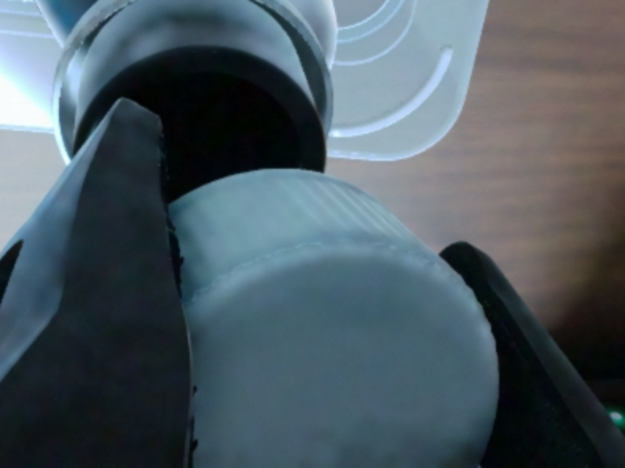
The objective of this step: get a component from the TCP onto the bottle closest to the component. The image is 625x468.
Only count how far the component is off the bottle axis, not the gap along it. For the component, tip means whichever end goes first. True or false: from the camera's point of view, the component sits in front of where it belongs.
False
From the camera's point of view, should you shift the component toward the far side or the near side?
The near side
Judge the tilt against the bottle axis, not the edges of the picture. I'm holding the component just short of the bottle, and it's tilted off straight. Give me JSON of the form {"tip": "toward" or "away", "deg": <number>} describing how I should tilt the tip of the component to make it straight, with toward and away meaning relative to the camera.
{"tip": "toward", "deg": 6}
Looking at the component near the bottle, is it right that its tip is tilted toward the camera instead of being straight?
No
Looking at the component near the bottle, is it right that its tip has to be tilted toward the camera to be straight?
Yes
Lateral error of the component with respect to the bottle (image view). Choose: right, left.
Right
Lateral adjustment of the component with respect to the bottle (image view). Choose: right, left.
Left
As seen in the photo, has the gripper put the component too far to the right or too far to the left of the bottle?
It has put it too far to the right.
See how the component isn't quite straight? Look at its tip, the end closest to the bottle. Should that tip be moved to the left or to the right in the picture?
Right
